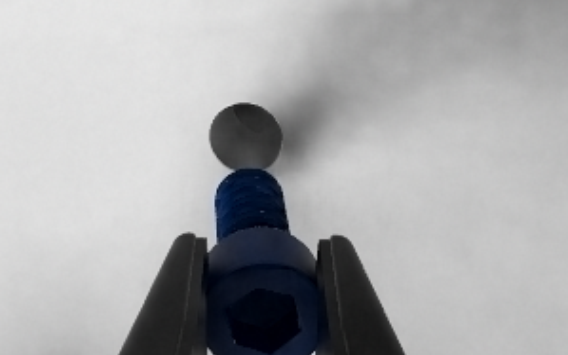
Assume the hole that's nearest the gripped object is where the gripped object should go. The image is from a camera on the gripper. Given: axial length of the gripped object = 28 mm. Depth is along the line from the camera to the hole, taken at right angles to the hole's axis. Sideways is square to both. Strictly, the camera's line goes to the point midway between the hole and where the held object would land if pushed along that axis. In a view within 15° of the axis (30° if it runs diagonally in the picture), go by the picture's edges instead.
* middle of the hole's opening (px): (245, 138)
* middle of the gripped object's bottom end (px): (248, 197)
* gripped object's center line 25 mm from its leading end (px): (261, 305)
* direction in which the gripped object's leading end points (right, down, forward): [-0.03, -0.31, 0.95]
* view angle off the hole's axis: 23 deg

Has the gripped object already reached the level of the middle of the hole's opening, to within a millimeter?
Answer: no
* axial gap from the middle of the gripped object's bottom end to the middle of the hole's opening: 6.1 mm
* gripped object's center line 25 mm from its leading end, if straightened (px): (202, 294)
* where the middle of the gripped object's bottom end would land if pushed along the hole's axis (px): (257, 178)

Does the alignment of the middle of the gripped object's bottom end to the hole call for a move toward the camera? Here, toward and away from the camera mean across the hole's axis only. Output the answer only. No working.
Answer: yes

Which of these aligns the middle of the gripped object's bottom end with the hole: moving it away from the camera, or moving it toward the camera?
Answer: toward

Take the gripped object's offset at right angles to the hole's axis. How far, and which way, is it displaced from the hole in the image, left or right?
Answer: 3.5 mm right

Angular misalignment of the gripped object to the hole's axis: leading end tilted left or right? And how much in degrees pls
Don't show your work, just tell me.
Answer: left, 13 deg

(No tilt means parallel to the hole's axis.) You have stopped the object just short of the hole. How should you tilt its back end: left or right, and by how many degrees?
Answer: Left, 13°
